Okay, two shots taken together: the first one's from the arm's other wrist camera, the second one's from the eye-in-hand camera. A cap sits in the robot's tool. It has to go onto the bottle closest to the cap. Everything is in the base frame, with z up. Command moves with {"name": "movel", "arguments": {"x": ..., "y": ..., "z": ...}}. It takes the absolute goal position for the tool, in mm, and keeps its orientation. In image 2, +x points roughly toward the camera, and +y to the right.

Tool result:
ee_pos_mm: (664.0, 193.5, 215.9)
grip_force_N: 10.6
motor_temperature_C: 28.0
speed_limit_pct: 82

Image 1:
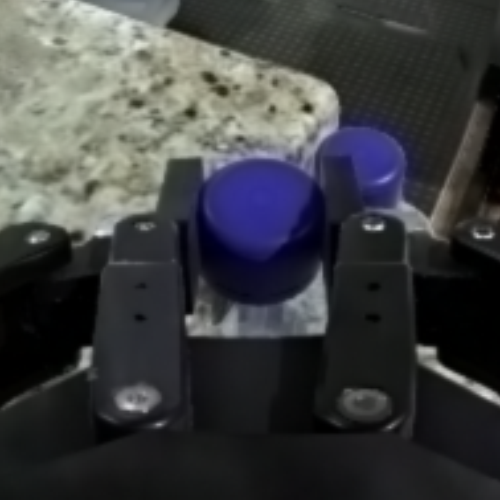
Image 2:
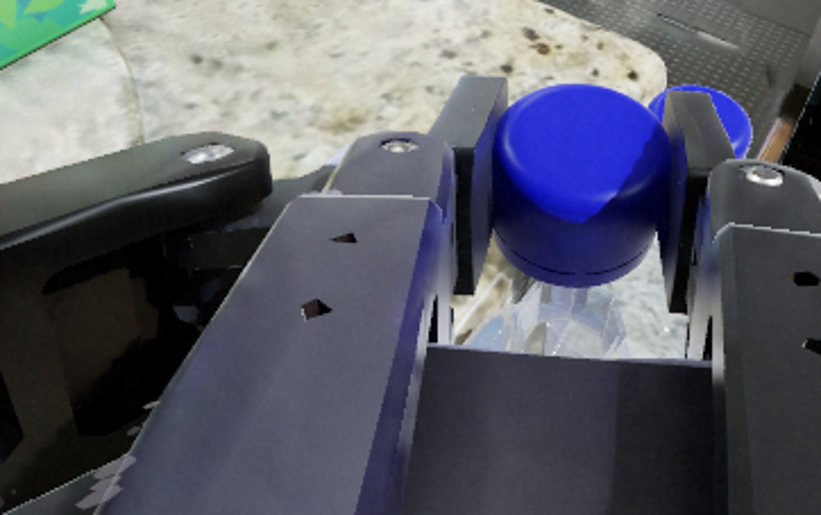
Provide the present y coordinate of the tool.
193.5 mm

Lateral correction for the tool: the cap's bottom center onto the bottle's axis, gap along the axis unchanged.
{"name": "movel", "arguments": {"x": 666.9, "y": 195.3, "z": 215.9}}
